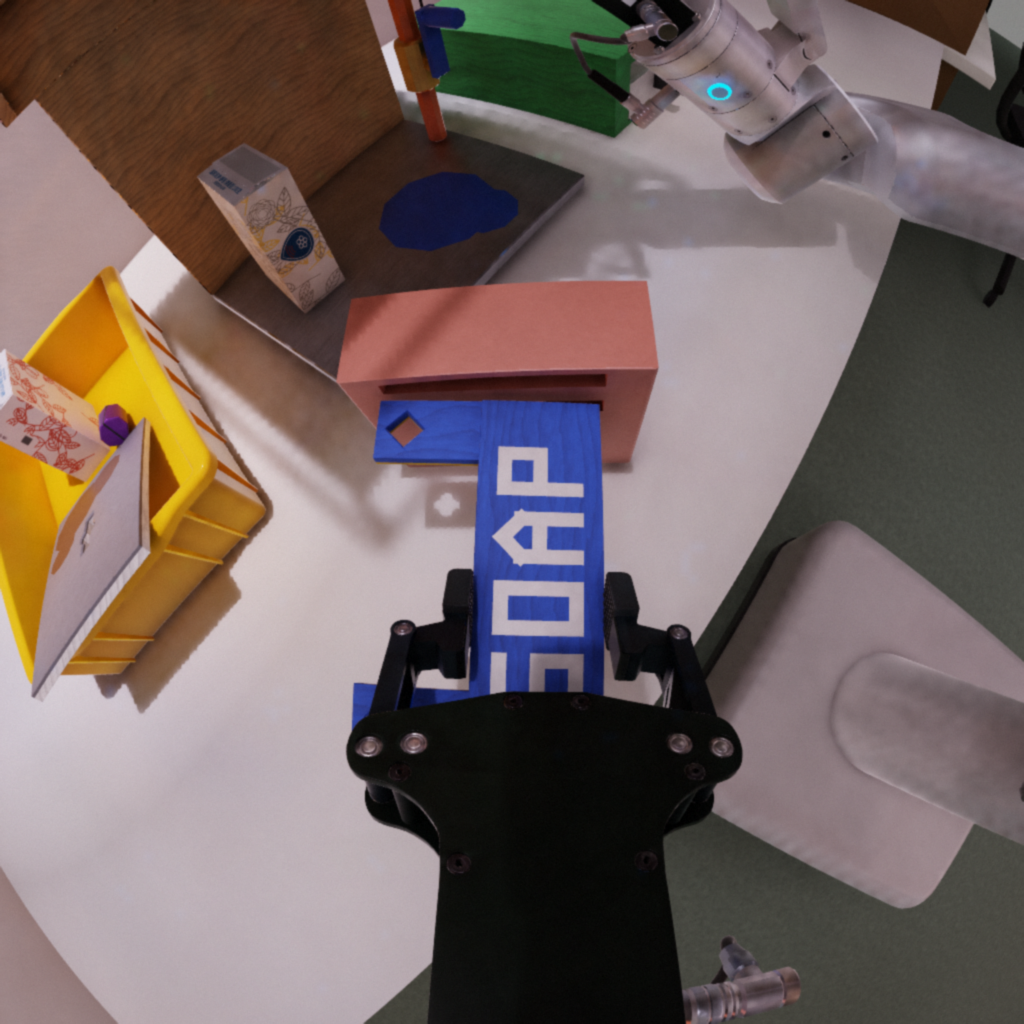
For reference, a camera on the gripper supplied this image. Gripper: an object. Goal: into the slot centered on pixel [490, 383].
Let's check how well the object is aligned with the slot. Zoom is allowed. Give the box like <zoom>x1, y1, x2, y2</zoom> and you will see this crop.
<zoom>240, 290, 670, 720</zoom>
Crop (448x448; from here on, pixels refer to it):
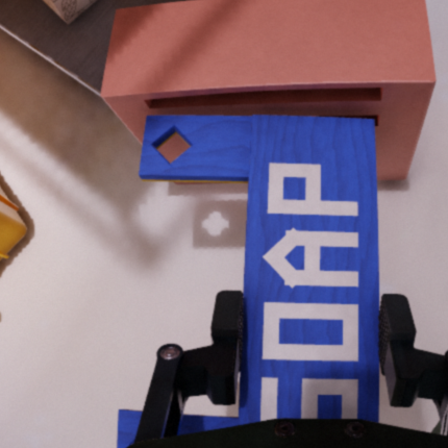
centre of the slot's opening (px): [261, 97]
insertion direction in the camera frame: [0.01, -0.97, 0.25]
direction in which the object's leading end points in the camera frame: [0.03, -0.96, 0.28]
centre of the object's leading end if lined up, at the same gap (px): [260, 107]
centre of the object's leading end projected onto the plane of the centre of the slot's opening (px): [259, 110]

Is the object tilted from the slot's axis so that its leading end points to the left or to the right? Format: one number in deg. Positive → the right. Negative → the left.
1

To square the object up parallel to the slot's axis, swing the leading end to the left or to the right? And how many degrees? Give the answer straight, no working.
left, 1 deg

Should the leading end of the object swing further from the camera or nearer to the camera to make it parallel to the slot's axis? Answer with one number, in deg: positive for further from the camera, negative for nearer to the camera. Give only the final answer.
-2

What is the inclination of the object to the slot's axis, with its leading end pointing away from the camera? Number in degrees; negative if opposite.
2

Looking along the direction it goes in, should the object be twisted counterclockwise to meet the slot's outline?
Yes.

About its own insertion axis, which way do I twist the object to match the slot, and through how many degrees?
Counterclockwise, through 6 degrees.

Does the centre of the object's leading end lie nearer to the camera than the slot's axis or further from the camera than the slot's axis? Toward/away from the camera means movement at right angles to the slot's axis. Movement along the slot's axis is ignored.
further

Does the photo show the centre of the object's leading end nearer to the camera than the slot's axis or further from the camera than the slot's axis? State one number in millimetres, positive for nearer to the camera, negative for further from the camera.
-10.0
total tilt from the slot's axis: 2 deg
